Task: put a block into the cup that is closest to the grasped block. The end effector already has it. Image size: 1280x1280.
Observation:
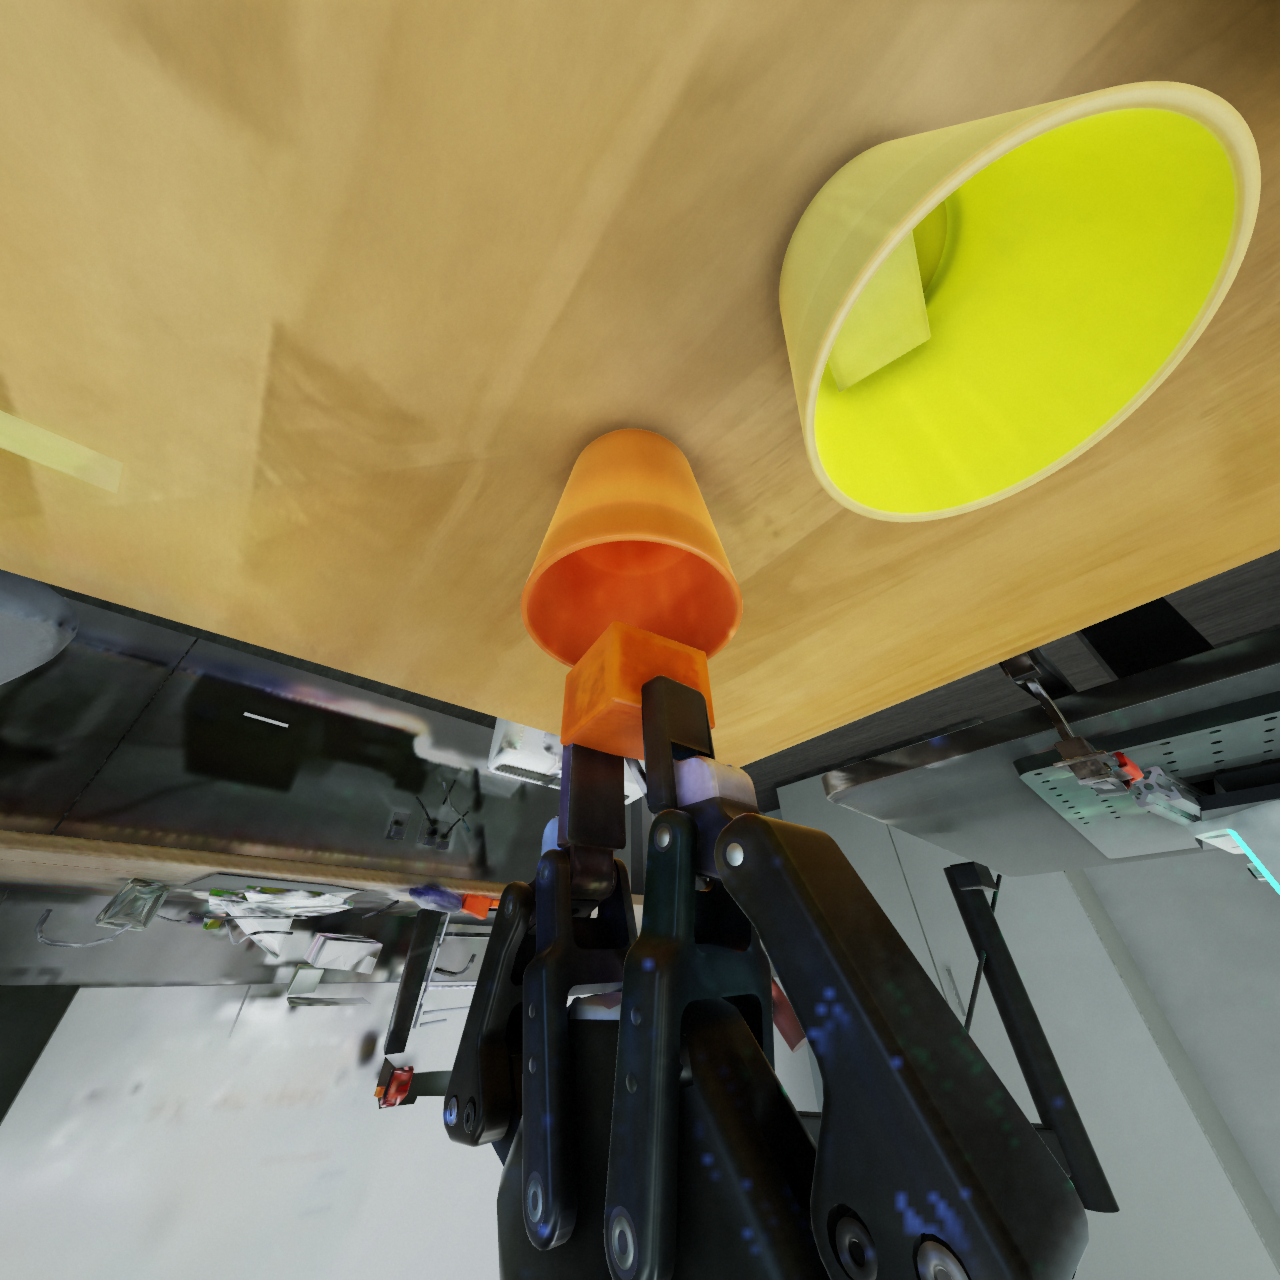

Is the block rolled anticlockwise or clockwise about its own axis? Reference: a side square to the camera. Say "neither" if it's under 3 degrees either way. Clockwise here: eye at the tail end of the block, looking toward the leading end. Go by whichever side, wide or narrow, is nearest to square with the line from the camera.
Clockwise

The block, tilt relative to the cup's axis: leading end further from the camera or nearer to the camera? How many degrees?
Nearer, 1 degree

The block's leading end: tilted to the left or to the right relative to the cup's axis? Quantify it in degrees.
Left, 1 degree

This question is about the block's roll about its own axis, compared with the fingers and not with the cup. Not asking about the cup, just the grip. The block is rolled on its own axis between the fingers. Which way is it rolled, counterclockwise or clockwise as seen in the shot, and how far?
Counterclockwise, 10°

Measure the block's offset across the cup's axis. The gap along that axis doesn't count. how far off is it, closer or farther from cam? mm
farther, 8 mm

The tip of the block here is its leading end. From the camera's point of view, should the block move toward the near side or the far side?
Toward the near side.
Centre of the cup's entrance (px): (632, 621)
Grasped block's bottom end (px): (633, 663)
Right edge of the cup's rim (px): (734, 620)
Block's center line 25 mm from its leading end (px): (636, 728)
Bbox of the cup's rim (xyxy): [527, 540, 735, 676]
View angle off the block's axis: 56 degrees
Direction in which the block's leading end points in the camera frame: [-0.04, -0.80, 0.60]
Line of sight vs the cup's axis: 50 degrees
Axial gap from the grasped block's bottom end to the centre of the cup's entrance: 12 mm
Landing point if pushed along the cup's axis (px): (633, 635)
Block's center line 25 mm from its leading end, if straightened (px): (634, 728)
